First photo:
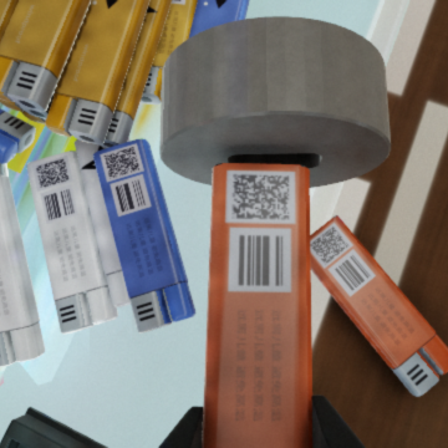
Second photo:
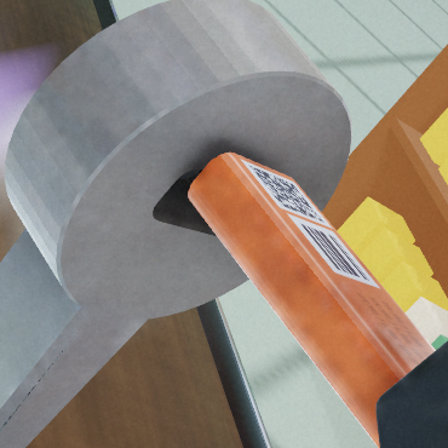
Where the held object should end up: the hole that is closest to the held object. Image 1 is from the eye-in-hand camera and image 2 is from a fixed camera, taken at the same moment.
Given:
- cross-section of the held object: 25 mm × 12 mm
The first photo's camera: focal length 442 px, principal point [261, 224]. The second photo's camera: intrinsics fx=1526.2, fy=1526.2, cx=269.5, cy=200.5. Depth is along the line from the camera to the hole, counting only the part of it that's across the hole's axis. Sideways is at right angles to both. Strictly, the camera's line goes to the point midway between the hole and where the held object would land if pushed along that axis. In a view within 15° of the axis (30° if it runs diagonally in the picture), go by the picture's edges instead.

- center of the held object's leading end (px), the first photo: [260, 171]
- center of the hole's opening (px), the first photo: [274, 161]
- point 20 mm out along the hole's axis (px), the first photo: [276, 231]
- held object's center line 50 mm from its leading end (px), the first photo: [258, 370]
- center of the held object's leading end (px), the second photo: [241, 187]
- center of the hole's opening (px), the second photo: [211, 204]
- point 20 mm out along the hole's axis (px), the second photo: [264, 278]
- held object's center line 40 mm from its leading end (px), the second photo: [361, 338]
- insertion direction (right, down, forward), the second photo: [-0.51, -0.68, 0.53]
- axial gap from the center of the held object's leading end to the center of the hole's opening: 5 mm
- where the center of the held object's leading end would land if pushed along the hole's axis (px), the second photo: [226, 167]
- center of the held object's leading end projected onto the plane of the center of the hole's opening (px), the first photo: [260, 151]
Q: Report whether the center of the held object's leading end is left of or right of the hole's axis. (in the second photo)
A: right
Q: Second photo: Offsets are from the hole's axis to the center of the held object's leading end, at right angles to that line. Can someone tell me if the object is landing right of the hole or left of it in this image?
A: It's landing right of it.
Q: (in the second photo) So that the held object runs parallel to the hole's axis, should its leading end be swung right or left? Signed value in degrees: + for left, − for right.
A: -2
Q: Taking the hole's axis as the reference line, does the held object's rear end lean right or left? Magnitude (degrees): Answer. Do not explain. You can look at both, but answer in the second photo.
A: right, 2°
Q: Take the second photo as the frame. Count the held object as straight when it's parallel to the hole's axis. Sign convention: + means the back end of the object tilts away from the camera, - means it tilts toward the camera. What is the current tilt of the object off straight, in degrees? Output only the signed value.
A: -2
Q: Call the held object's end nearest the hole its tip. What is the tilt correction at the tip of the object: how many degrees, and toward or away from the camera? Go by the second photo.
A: 2° toward the camera
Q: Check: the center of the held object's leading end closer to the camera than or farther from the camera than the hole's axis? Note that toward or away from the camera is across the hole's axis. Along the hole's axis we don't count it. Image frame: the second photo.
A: closer
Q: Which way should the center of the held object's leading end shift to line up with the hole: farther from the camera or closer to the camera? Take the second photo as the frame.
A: farther
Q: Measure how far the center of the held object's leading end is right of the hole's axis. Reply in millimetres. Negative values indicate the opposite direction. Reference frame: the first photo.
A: -4
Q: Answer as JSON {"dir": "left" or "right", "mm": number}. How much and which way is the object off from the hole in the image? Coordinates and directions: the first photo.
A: {"dir": "left", "mm": 4}
